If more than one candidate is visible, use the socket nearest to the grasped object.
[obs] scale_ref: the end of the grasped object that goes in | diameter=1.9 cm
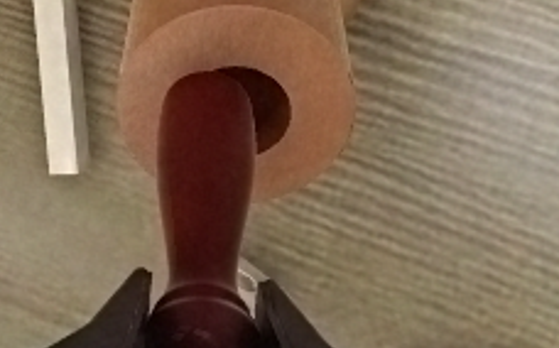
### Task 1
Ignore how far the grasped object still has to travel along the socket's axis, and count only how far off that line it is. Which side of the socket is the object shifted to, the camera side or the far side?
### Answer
The camera side, 2.6 mm.
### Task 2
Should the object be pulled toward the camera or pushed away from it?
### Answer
pushed
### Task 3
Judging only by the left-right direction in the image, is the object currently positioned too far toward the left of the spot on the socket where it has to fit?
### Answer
Yes
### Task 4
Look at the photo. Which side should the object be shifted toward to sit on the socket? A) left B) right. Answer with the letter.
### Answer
B
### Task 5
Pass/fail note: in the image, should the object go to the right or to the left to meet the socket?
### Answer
To the right
